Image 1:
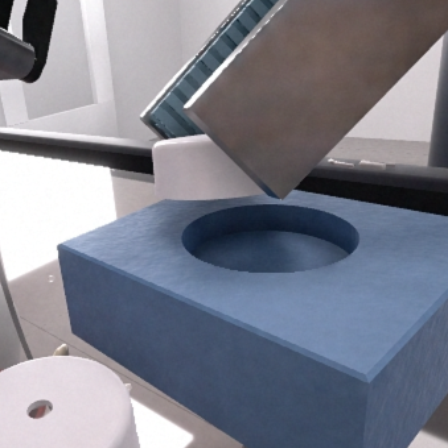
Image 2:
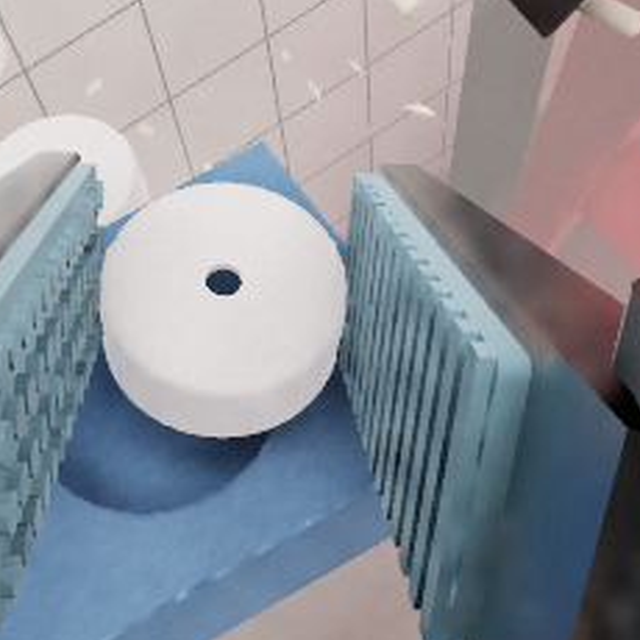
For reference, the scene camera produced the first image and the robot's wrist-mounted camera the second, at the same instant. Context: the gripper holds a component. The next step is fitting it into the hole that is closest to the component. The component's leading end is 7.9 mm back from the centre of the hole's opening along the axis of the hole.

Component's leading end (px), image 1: [223, 187]
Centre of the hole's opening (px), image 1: [265, 233]
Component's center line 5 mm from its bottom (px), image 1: [222, 164]
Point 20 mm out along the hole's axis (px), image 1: [265, 138]
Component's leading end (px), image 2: [220, 328]
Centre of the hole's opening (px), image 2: [152, 393]
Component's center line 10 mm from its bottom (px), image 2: [223, 286]
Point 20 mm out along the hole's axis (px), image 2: [115, 314]
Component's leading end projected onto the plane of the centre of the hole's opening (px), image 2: [229, 358]
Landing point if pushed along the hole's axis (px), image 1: [225, 220]

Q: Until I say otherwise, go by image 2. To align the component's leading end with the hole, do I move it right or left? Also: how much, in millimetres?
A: Left, 11 mm

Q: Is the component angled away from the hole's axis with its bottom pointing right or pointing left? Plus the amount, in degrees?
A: Left, 8.9°

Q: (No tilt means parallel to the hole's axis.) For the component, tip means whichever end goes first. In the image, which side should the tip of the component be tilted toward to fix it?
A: Right

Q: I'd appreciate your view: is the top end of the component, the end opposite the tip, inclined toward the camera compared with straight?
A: Yes

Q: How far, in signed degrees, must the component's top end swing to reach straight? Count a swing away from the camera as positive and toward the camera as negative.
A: +5.2°

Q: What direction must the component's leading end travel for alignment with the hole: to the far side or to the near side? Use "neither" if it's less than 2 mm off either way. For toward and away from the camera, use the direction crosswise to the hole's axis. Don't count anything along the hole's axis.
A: neither

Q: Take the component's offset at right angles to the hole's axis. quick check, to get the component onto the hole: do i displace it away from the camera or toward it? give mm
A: toward the camera, 1 mm

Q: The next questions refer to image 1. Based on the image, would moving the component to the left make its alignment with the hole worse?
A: Yes

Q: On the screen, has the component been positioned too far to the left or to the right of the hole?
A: It has been positioned too far to the left.
